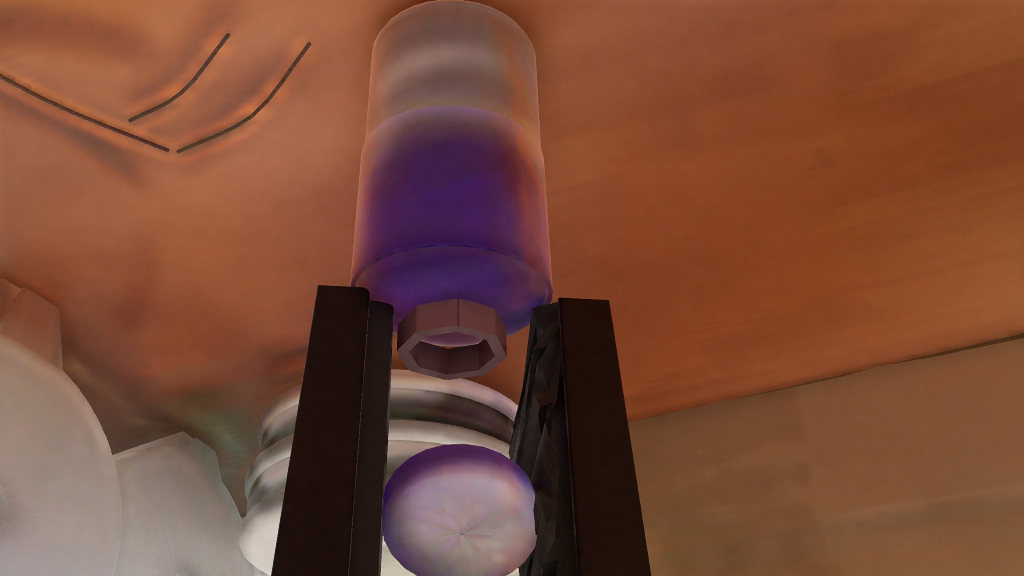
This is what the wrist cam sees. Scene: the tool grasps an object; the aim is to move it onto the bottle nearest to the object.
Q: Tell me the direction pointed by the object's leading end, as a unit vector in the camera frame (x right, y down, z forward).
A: [-0.07, -0.41, 0.91]

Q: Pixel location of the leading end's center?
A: (459, 497)

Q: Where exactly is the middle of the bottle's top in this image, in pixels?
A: (451, 353)

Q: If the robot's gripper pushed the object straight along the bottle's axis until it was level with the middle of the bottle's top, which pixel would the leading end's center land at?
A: (459, 367)

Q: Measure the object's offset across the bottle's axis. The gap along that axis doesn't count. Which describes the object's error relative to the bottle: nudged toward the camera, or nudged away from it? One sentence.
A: It's nudged away from the camera.

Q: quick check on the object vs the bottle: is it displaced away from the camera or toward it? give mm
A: away from the camera, 3 mm

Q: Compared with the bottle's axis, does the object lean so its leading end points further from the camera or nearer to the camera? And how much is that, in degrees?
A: 32° further

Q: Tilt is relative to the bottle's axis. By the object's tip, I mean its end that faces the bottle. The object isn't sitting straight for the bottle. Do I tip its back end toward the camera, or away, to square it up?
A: Away

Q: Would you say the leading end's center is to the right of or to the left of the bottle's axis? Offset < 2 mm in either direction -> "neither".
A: neither
